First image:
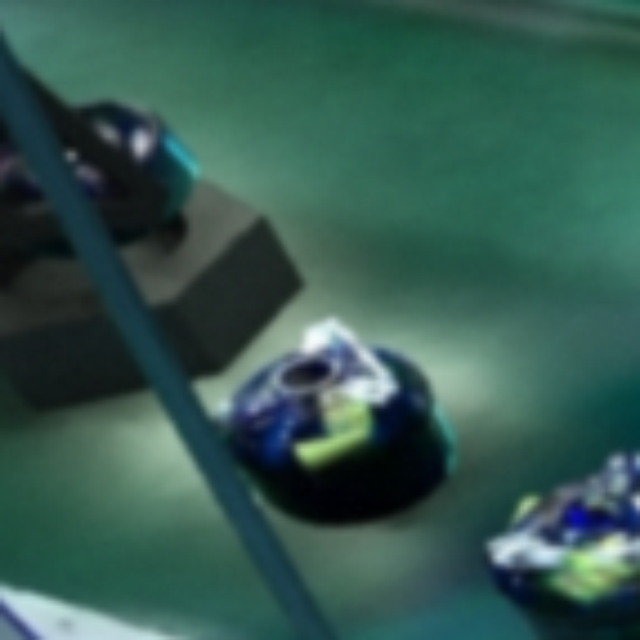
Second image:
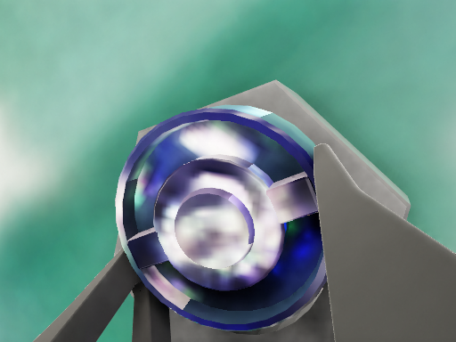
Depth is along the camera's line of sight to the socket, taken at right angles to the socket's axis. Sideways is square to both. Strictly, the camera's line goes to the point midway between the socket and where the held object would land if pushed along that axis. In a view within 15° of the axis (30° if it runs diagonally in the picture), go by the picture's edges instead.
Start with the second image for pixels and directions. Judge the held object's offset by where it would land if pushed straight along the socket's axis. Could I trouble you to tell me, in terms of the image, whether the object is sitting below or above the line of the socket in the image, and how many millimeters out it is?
Above, 11.3 mm
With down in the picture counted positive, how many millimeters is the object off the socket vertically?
-11.3 mm
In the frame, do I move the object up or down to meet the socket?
down
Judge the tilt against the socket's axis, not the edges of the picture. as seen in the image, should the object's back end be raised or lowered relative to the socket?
it should be raised.
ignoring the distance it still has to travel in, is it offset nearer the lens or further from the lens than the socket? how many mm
nearer the lens, 12.3 mm
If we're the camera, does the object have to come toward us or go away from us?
away from us
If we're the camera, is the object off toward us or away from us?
toward us
